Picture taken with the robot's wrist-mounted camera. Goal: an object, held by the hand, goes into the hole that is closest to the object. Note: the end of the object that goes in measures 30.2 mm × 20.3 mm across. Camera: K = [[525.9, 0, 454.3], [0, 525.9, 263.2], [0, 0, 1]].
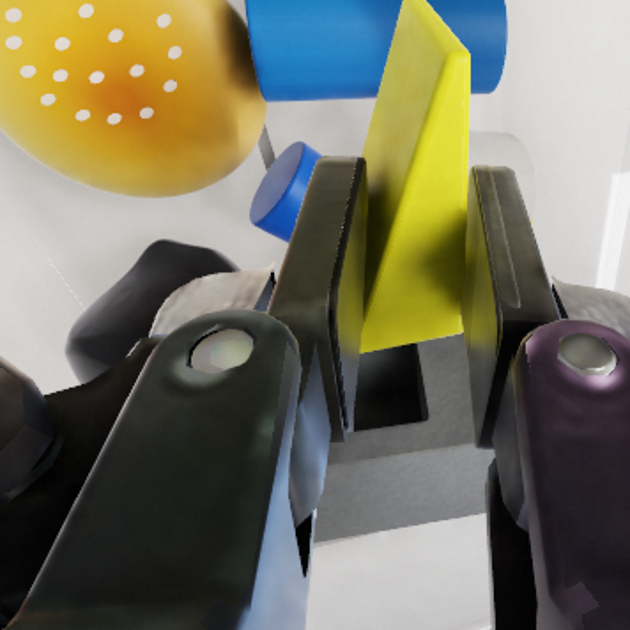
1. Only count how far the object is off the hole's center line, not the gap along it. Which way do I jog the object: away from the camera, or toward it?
away
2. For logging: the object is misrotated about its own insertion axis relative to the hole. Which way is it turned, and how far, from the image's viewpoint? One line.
counterclockwise 4 degrees
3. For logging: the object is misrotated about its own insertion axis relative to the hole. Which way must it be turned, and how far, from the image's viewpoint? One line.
clockwise 4 degrees
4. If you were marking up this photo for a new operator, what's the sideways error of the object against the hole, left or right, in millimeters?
Right, 5 mm
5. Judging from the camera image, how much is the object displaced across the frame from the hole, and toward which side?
5 mm toward the right
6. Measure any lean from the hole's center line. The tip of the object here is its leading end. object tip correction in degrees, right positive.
-2
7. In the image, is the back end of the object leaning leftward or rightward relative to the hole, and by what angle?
Leftward, 2°
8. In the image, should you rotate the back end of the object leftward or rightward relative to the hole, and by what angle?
Rightward, 2°
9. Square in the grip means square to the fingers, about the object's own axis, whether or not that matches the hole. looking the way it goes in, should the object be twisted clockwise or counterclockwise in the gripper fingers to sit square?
clockwise
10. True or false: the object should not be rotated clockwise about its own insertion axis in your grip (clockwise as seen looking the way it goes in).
False
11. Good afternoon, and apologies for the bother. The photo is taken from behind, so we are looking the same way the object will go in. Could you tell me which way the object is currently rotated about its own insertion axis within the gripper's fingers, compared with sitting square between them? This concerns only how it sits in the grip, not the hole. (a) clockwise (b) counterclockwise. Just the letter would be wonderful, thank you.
b
